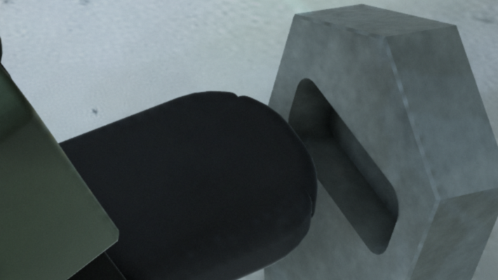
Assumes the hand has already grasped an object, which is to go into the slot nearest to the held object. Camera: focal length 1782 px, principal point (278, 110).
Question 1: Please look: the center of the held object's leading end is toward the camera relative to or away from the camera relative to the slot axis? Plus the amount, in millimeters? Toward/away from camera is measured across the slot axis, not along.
Toward, 4.4 mm
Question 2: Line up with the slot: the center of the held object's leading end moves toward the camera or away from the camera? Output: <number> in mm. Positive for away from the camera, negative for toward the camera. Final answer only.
4.4
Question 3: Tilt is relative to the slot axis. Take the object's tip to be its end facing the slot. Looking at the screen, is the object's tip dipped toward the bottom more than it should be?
No
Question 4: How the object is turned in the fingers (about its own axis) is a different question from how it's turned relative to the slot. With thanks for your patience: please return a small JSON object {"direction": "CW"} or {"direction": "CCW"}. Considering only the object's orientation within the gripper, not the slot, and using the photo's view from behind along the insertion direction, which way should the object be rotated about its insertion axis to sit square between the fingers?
{"direction": "CCW"}
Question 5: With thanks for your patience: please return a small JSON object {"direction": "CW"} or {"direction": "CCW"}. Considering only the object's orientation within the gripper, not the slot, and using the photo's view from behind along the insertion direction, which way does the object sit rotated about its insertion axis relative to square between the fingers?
{"direction": "CW"}
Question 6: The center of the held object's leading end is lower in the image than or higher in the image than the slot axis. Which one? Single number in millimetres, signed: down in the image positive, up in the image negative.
-4.7
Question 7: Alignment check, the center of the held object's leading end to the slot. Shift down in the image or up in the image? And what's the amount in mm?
Down, 4.7 mm
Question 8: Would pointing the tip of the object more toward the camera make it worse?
Yes
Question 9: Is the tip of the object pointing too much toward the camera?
Yes
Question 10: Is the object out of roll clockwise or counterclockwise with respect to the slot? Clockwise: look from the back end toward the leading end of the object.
Clockwise
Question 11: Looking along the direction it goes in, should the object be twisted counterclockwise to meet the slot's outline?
Yes.
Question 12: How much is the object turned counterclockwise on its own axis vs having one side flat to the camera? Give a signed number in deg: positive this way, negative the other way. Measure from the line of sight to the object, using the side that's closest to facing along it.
35
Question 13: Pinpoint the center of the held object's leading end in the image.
(297, 148)
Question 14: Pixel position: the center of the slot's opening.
(340, 164)
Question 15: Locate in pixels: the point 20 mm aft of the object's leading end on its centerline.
(206, 185)
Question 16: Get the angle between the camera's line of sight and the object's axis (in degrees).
68°
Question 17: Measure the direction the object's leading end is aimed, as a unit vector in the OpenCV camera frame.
[0.86, -0.34, 0.37]
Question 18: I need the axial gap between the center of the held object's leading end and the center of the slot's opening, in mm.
11.5 mm
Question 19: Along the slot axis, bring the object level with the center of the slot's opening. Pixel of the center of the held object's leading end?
(347, 139)
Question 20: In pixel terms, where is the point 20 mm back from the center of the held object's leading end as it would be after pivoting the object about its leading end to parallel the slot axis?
(206, 166)
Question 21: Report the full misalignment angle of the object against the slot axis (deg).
13°
